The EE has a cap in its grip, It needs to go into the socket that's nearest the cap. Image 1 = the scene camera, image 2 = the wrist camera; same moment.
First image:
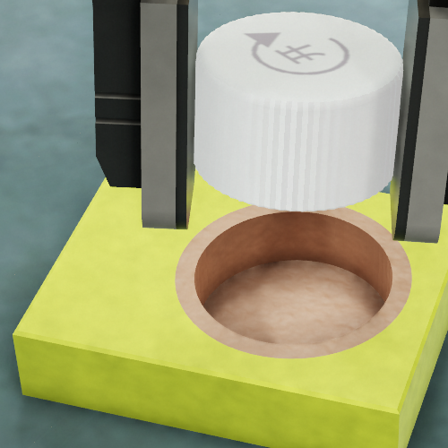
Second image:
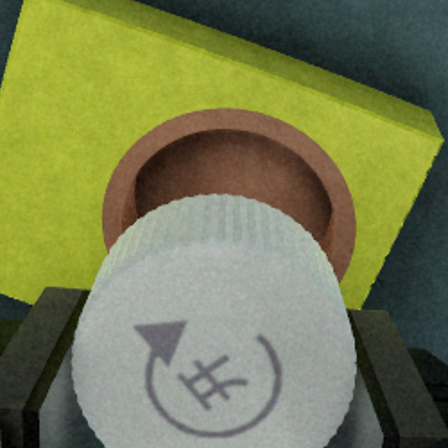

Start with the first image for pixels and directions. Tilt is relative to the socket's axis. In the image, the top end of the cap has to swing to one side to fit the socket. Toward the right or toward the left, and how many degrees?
Toward the left, 4°
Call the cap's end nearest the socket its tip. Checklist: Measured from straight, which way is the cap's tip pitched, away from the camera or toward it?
The tip is pitched 9° toward the camera.
